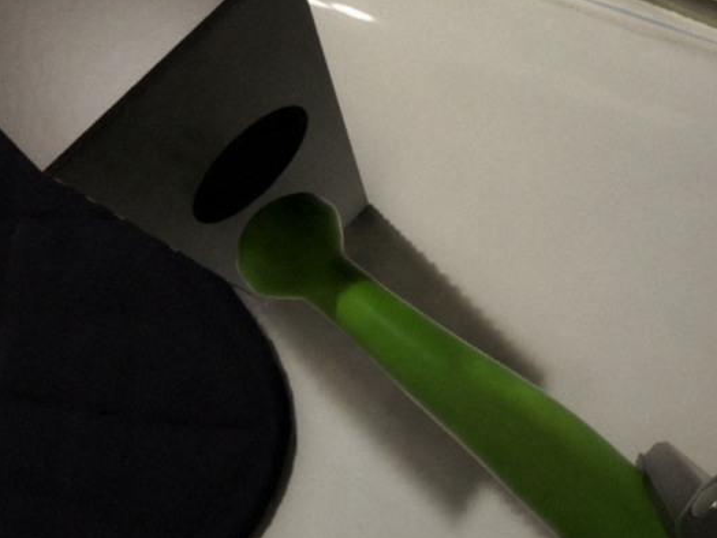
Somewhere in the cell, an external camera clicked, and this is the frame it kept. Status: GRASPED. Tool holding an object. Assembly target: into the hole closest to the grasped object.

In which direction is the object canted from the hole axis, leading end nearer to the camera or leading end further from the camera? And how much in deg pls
3° nearer
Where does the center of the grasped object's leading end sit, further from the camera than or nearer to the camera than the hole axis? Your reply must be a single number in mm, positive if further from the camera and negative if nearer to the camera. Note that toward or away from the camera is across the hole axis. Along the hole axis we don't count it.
8.3
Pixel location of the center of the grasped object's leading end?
(256, 214)
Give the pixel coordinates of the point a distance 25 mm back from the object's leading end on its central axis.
(356, 307)
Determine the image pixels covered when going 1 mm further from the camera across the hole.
2.6
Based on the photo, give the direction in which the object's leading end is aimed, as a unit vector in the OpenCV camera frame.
[-0.73, -0.65, 0.19]
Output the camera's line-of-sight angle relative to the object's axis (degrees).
71
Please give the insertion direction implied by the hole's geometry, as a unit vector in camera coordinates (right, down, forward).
[-0.73, -0.64, 0.24]
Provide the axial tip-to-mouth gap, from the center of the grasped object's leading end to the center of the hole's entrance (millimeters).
3.1
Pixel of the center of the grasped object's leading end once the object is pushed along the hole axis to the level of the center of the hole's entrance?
(244, 203)
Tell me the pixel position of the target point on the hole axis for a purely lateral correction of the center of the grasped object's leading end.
(265, 177)
